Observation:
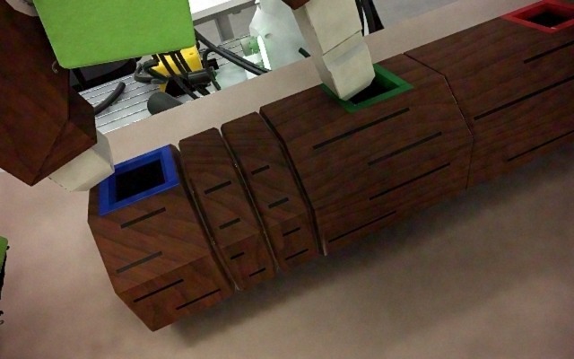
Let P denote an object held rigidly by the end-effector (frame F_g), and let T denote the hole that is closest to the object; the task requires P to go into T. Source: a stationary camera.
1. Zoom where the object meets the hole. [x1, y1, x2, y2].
[260, 0, 460, 200]
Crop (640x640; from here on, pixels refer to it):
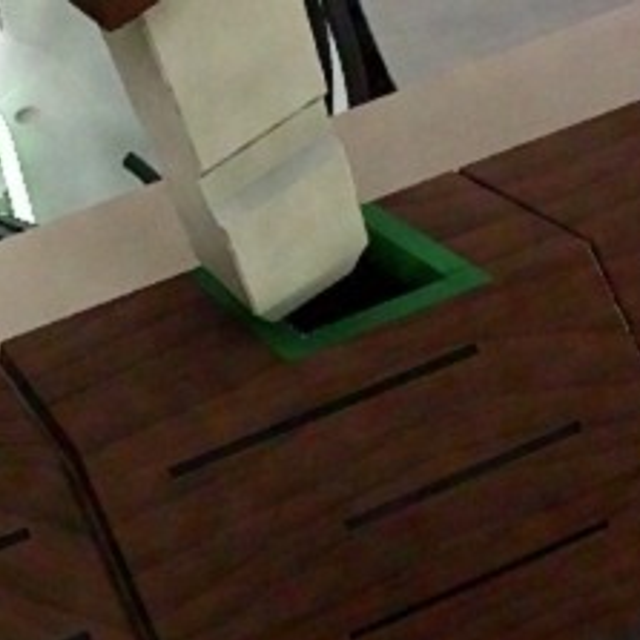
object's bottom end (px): (288, 277)
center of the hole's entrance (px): (331, 274)
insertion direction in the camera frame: [0.19, 0.73, 0.65]
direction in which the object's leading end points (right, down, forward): [0.38, 0.56, 0.74]
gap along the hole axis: 2 mm
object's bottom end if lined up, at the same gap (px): (330, 260)
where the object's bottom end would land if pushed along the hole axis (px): (290, 291)
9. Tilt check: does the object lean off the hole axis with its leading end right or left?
right
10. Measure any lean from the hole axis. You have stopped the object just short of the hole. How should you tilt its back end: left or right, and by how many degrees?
Right, 10°
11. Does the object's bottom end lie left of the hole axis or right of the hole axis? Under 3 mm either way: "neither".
left
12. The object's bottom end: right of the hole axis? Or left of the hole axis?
left
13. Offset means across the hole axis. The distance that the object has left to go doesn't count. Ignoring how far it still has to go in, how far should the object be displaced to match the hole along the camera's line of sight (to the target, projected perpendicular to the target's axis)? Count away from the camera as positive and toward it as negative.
+2 mm
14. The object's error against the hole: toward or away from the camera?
Toward
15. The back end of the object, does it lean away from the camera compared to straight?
No
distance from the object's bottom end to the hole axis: 5 mm
